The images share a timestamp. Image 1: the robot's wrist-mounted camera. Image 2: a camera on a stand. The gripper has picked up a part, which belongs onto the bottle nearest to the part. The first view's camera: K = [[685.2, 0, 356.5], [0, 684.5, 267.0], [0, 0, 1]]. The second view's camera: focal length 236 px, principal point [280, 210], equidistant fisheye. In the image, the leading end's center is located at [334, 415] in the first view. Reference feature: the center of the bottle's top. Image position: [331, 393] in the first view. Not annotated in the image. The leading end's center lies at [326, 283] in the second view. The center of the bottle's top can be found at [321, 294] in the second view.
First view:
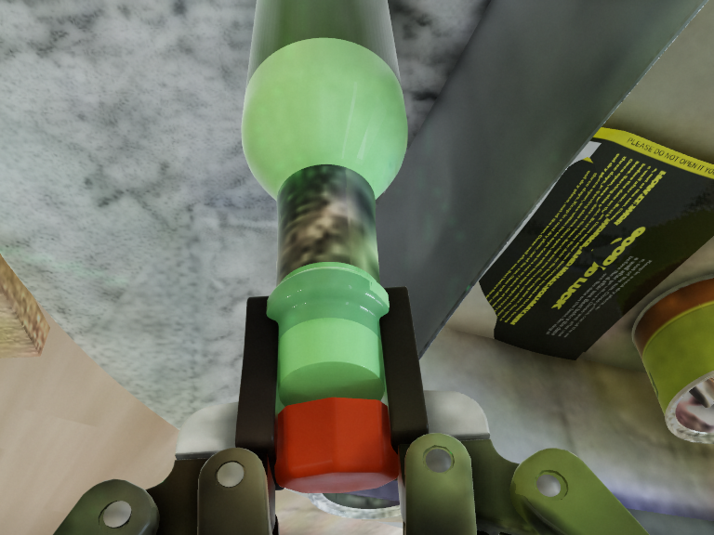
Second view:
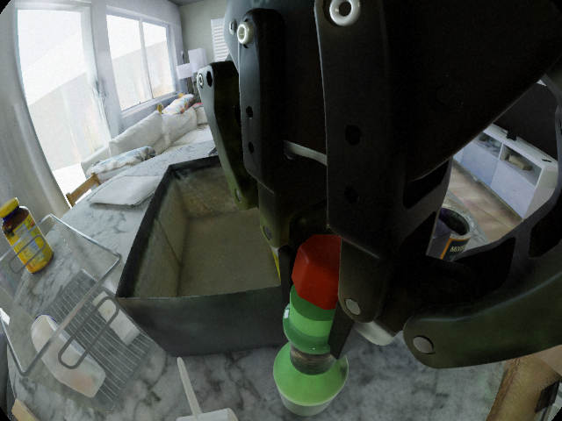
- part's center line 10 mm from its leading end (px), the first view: [337, 465]
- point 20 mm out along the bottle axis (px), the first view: [333, 485]
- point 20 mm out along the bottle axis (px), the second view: [325, 254]
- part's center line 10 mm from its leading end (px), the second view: [334, 260]
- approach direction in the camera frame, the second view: [0.06, 0.82, 0.57]
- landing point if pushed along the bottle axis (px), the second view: [325, 290]
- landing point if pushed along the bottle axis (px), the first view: [334, 399]
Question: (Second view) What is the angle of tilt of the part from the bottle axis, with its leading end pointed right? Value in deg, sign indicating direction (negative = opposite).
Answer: -10
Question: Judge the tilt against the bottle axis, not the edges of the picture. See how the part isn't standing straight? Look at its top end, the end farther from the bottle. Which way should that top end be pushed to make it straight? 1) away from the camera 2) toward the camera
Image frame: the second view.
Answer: 2
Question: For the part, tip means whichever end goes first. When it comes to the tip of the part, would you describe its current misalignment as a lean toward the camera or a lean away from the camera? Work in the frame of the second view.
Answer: Toward
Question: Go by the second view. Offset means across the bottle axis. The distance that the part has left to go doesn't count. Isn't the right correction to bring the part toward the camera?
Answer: Yes
